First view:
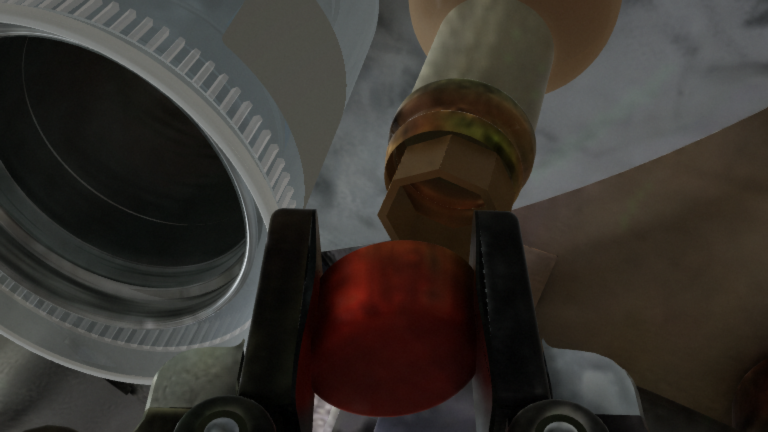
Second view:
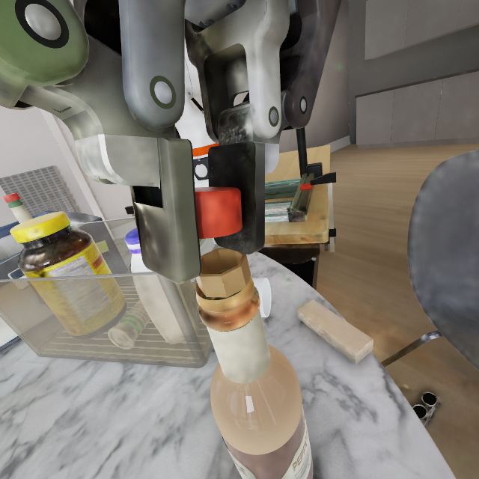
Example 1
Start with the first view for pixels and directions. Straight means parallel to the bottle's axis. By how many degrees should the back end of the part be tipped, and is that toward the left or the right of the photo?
15°, toward the left.

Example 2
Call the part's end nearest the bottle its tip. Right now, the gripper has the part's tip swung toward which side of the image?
Left

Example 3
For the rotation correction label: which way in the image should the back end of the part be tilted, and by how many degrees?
Left, 15°

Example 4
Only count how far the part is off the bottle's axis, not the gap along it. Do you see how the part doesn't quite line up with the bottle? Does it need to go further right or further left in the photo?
It needs to go further right.

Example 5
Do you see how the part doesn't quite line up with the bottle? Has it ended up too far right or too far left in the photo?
It's ended up too far left.

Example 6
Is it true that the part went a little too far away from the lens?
Yes

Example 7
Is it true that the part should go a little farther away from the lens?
No
